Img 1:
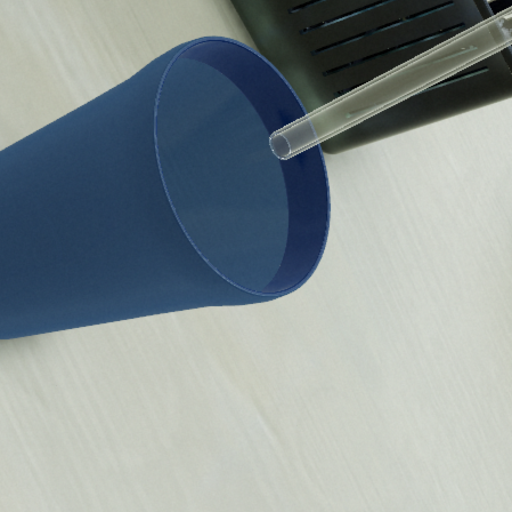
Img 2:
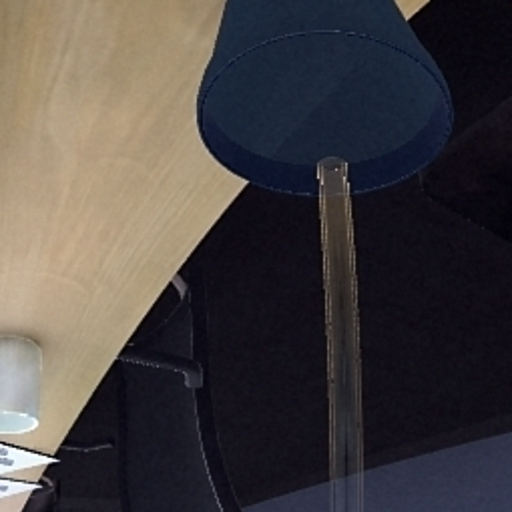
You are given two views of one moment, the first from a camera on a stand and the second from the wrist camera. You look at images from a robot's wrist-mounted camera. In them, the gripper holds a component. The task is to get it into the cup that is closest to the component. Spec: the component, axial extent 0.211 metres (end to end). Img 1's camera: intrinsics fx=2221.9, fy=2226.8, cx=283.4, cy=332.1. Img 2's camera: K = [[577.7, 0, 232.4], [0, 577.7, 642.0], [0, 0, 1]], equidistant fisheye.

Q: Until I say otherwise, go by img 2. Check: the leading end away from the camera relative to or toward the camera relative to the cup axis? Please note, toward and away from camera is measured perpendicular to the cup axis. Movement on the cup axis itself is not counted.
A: away

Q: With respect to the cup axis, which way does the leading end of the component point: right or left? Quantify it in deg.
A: right, 1°

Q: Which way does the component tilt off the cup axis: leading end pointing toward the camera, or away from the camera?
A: toward
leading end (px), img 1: [280, 146]
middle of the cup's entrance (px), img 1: [246, 165]
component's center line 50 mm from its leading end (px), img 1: [394, 86]
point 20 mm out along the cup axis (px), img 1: [295, 148]
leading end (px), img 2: [331, 163]
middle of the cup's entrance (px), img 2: [326, 124]
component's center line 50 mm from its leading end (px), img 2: [340, 292]
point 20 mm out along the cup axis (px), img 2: [330, 162]
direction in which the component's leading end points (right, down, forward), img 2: [-0.01, -0.98, -0.20]
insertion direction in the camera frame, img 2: [-0.01, -1.00, -0.07]
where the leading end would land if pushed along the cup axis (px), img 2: [327, 131]
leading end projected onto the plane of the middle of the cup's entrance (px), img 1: [238, 160]
